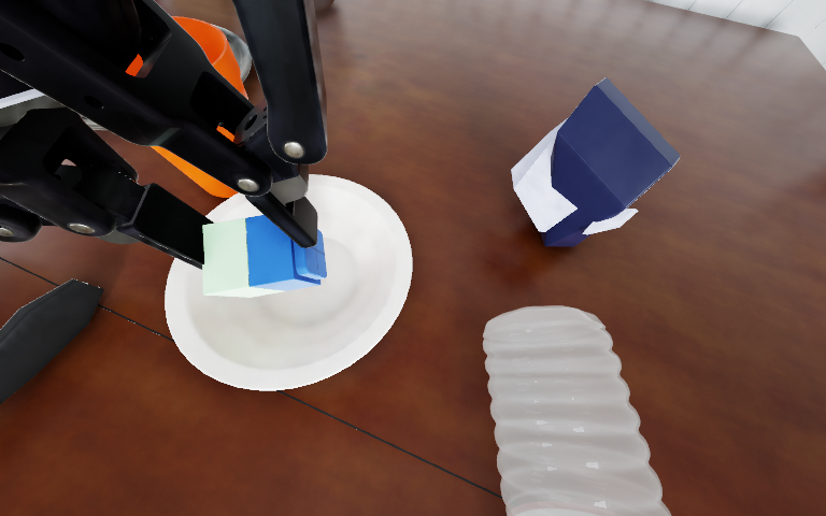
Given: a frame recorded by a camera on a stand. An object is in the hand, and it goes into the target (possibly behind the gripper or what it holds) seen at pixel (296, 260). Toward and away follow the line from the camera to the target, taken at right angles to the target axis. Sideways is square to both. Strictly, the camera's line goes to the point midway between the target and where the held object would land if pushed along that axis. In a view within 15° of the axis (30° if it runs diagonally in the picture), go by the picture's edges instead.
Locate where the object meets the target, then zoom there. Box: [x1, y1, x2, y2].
[0, 20, 450, 470]
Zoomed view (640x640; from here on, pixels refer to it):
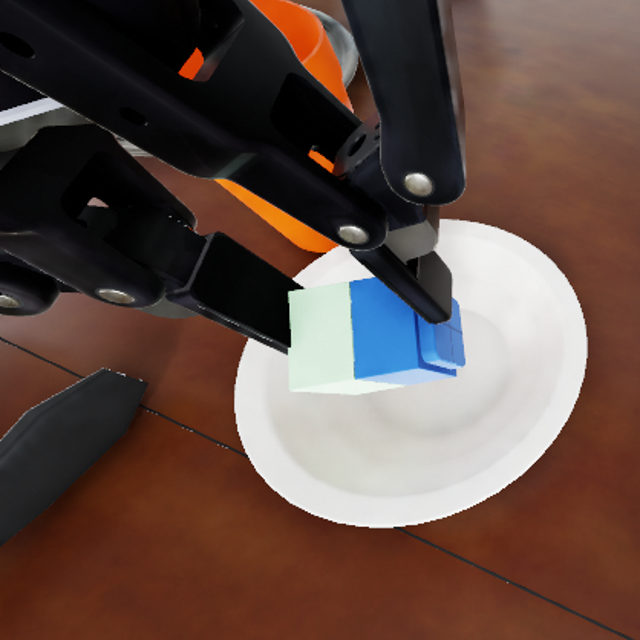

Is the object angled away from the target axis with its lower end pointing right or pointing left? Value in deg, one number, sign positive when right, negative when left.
15

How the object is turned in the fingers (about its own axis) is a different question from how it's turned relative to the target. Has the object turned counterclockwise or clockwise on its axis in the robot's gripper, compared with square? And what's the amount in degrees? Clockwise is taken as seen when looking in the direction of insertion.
Clockwise, 2°

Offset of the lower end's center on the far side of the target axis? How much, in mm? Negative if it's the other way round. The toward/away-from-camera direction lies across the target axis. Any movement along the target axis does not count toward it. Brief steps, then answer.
Lower end at (404, 345), target at (422, 341)
Gap along the axis ≈ 8.9 mm
Pushed straight in, it lands at (412, 355)
Its miss has a component of 6.2 px to the near side
Scale that way ≈ 2.09 px/mm
Offset = 6.2 / 2.09 = 3.0 mm
Answer: -3.0

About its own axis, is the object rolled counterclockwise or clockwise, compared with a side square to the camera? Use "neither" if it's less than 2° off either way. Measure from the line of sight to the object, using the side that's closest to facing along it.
Counterclockwise

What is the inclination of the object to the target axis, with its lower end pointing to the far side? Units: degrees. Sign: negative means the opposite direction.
9

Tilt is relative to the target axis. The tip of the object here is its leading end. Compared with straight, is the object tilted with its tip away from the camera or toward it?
It's tilted with its tip away from the camera.

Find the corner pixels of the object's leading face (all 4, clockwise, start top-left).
(353, 316), (449, 299), (457, 376), (357, 394)

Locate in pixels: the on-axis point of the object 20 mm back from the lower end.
(373, 336)

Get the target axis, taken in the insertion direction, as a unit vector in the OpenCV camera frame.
[-0.07, 0.45, 0.89]

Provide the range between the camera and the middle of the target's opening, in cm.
16.7 cm

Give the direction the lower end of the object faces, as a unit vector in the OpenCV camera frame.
[0.02, 0.19, 0.98]
